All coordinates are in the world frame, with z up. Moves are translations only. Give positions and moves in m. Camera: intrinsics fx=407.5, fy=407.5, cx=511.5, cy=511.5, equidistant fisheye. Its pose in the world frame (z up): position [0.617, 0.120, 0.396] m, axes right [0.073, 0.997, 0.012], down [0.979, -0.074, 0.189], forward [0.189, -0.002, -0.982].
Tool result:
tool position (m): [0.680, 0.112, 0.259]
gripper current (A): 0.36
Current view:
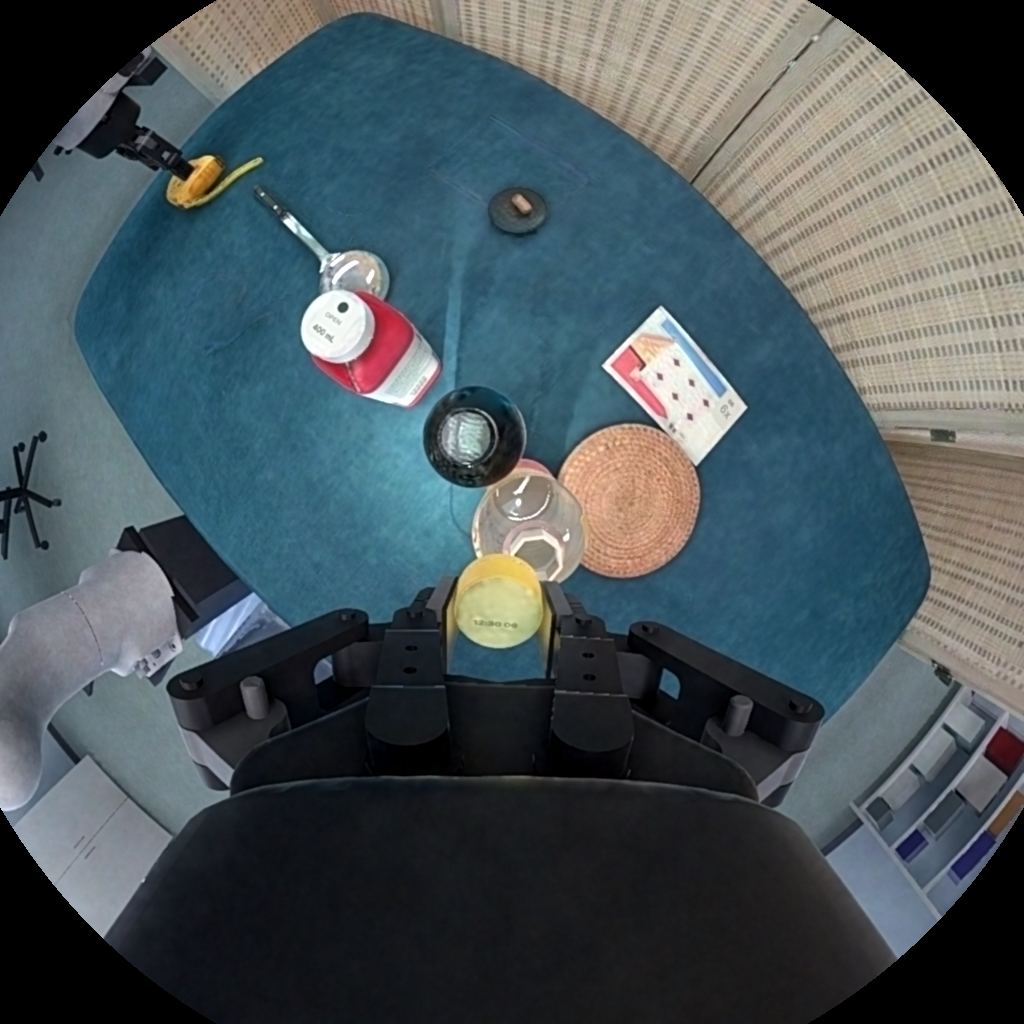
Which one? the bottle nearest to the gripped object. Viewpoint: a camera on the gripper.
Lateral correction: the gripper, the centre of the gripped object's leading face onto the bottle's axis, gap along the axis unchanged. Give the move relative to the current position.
[0.002, 0.016, 0.000]
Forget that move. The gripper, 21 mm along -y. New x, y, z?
[0.680, 0.091, 0.259]
